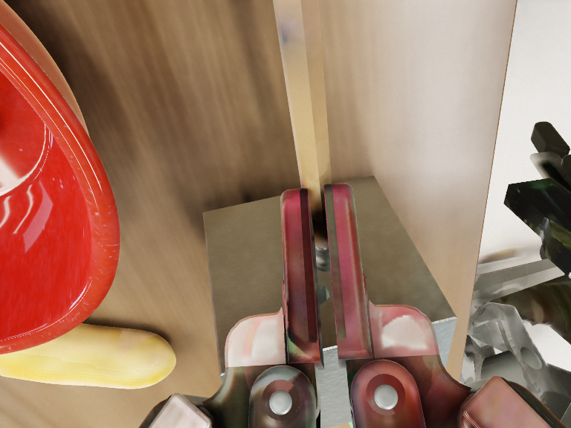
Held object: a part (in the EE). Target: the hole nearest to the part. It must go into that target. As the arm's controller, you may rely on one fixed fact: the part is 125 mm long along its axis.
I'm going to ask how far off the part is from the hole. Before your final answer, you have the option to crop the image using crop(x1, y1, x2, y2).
crop(220, 160, 380, 320)
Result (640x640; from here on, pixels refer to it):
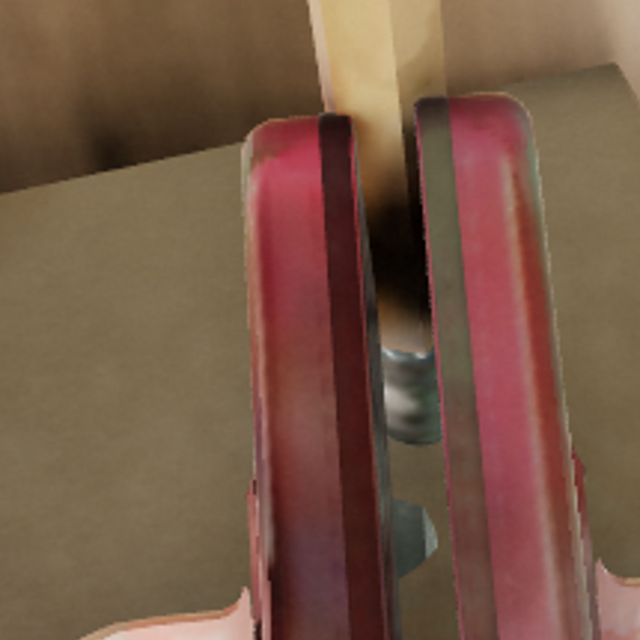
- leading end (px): [419, 410]
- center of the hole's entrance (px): [385, 537]
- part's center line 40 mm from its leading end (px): [377, 39]
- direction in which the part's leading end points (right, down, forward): [0.12, 0.60, 0.79]
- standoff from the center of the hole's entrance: 11.6 mm
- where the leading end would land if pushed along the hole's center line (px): [427, 510]
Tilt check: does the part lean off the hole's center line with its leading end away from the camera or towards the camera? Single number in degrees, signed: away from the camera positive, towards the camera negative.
10
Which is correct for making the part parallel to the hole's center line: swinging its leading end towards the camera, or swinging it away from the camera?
towards
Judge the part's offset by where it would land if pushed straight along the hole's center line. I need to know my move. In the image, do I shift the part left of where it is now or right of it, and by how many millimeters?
Left of it, 3.3 mm
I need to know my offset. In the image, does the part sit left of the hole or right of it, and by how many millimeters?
Right of it, 3.3 mm
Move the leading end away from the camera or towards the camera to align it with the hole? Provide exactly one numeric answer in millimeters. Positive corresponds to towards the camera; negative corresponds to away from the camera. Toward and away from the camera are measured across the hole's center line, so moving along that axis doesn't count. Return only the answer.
2.2
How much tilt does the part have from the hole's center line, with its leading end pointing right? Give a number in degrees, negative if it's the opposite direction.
1
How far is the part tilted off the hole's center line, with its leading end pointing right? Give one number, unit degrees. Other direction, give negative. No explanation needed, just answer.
1
